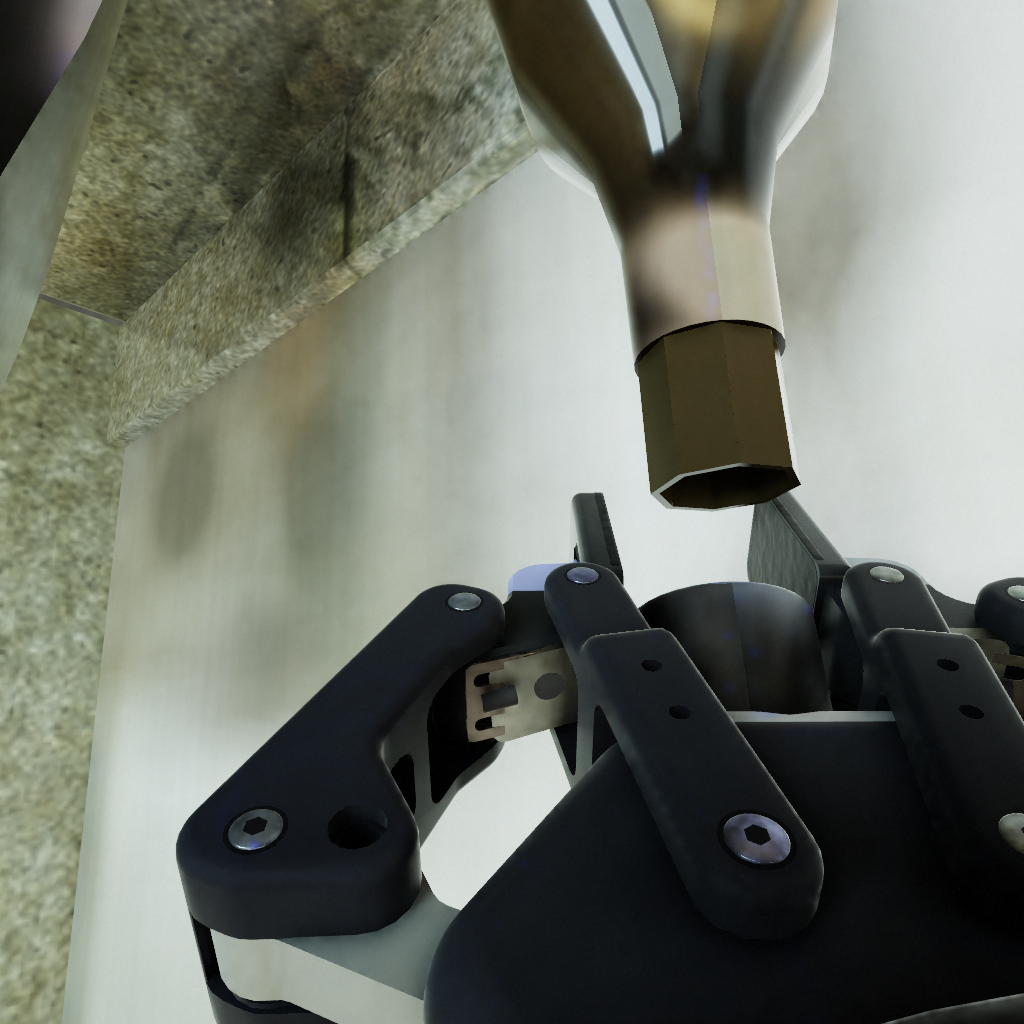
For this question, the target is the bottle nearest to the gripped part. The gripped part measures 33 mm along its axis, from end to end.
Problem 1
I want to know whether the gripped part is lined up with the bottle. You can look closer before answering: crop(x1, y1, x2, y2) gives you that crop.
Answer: crop(450, 400, 870, 820)
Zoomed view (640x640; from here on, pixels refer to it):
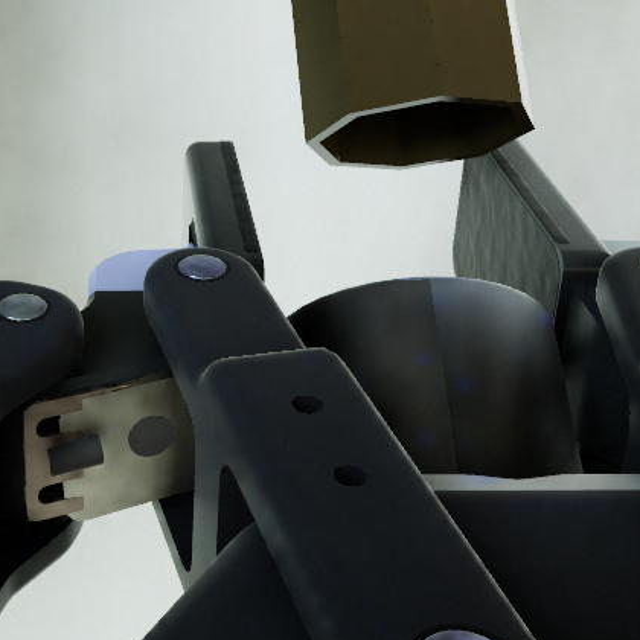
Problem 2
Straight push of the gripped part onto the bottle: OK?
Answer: Not yet. Swing the gripped part's back end 13° away from the camera, pivoting on its leading end. Move the gripped part 4.1 mm right and 3.8 mm toward the camera. Then slide it straight on.
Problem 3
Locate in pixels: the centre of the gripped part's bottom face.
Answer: [406, 330]
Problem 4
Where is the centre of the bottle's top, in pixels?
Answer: [419, 136]
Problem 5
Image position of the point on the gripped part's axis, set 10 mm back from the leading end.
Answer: [417, 416]
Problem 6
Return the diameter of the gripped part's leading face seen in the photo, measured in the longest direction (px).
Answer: 283
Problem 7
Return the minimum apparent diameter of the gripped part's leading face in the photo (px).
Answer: 107
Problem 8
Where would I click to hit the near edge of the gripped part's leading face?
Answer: [396, 272]
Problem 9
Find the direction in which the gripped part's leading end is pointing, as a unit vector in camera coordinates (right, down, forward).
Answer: [0.01, -0.86, 0.51]
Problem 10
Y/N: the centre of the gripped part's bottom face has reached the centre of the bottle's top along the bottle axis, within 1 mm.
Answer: no
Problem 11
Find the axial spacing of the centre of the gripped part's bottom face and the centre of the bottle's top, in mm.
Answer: 21.2
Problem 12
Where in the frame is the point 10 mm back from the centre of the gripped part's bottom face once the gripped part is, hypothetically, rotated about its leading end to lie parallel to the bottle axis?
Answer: [417, 420]
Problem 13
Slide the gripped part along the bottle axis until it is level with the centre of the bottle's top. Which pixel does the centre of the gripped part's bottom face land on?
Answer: [384, 150]
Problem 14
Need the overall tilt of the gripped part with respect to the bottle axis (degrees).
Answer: 13
